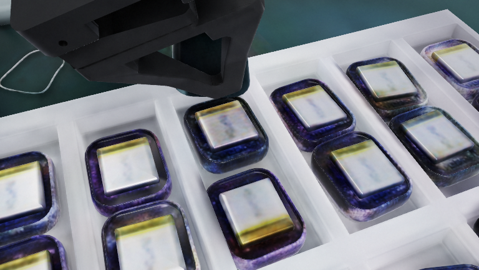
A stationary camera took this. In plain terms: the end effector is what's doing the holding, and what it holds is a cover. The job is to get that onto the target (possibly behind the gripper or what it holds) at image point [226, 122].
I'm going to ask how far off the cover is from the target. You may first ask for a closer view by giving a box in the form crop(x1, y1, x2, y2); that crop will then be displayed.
crop(150, 10, 350, 210)
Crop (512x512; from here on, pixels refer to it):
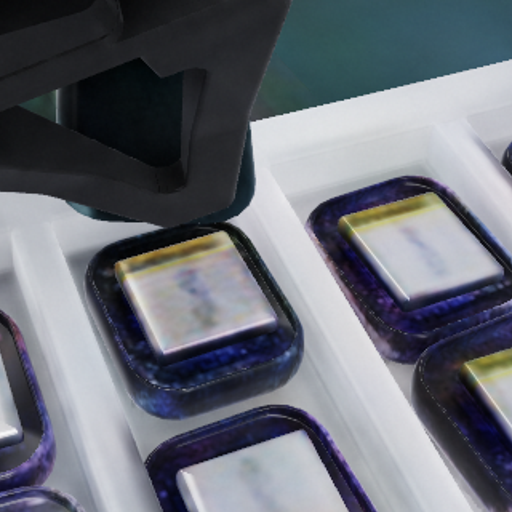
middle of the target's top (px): (194, 287)
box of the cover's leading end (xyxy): [55, 37, 260, 225]
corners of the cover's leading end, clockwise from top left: (57, 37), (242, 44), (260, 225), (55, 222)
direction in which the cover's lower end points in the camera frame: [-0.12, 0.50, 0.86]
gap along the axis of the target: 32.2 mm
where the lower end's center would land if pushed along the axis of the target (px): (161, 244)
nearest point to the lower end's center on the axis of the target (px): (191, 170)

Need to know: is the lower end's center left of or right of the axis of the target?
left

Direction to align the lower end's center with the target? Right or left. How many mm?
right, 6.8 mm

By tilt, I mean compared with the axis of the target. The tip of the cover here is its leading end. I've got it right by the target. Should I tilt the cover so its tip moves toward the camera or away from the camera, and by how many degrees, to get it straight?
Tip toward the camera, 12°

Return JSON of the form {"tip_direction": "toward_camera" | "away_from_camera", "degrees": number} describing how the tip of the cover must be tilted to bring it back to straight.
{"tip_direction": "toward_camera", "degrees": 12}

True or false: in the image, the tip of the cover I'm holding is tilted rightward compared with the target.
False

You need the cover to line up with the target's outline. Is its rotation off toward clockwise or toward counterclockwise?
It's off toward clockwise.

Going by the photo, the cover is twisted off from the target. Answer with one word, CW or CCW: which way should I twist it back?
CCW

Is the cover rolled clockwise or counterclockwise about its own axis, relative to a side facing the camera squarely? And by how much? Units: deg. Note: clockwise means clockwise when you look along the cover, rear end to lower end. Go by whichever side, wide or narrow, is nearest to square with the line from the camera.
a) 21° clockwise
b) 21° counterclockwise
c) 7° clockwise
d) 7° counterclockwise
d

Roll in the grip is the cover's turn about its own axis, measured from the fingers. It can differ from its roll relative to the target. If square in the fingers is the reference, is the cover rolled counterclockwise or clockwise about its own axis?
clockwise

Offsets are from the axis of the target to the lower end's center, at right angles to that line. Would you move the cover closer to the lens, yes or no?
Yes

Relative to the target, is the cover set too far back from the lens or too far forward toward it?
Too far back from the lens, 13.5 mm.
